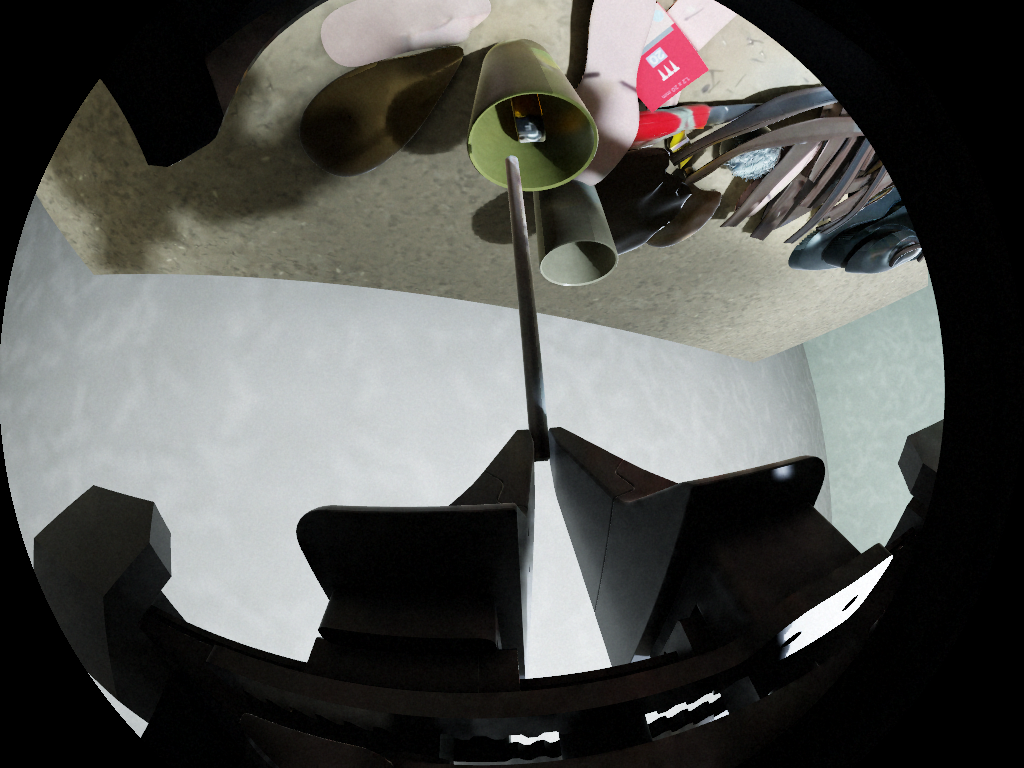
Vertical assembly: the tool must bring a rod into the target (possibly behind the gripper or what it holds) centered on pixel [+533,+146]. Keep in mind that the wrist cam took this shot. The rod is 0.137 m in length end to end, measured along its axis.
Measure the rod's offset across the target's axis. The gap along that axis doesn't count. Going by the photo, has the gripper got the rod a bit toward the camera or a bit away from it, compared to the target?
A bit toward the camera, 14 mm.

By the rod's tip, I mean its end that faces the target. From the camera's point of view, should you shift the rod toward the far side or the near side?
The far side

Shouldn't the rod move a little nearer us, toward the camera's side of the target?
No

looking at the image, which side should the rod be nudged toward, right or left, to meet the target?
right
